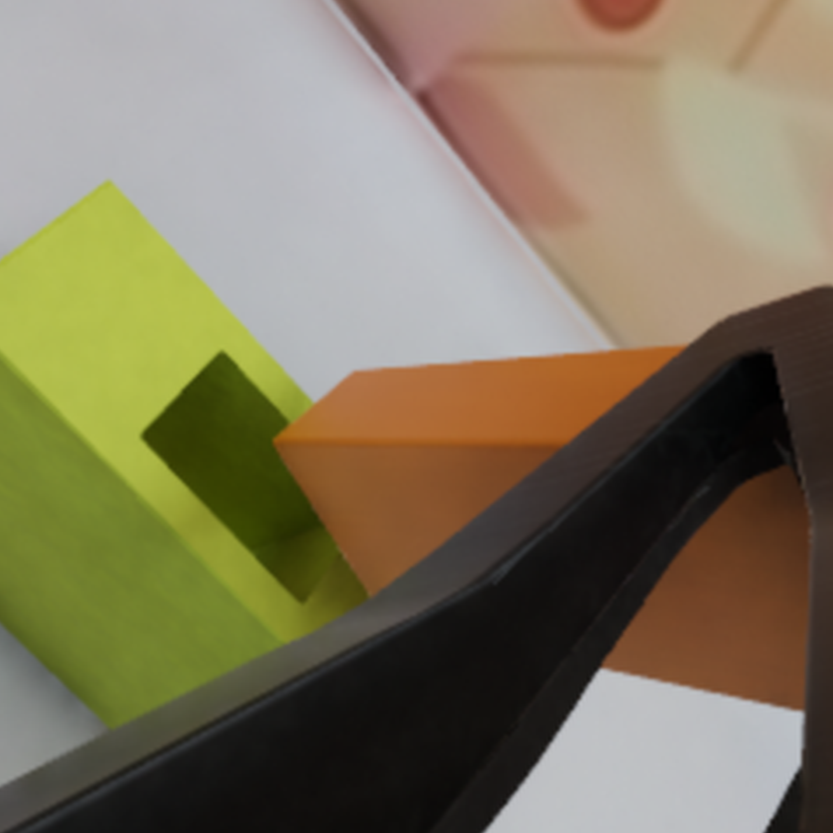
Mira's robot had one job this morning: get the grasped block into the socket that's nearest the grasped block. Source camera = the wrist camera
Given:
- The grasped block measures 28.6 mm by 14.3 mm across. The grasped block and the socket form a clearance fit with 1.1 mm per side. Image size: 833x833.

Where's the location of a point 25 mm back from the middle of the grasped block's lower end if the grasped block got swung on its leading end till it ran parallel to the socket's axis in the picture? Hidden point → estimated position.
x=500, y=444
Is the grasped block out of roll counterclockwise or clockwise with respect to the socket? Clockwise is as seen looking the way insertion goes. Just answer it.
Clockwise
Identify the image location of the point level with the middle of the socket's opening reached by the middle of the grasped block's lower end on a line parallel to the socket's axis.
x=312, y=516
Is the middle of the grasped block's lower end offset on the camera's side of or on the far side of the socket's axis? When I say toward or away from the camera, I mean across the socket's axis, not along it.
Far side
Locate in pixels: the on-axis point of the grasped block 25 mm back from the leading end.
x=489, y=502
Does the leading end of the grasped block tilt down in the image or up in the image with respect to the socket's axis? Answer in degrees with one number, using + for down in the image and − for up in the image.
-12
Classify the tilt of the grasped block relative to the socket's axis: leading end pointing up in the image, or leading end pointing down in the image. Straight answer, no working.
Up
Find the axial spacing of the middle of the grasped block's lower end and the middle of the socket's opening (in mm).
12.8
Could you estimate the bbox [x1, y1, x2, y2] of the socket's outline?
[138, 348, 368, 606]
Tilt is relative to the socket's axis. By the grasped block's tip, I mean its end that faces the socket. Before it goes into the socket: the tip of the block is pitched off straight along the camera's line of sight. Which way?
Away from the lens
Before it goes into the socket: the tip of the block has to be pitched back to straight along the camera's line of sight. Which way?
Toward the lens
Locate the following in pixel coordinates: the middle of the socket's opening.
x=261, y=474
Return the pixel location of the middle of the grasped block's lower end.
x=370, y=494
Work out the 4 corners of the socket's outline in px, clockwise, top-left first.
x=221, y=348, x=368, y=507, x=302, y=606, x=138, y=436
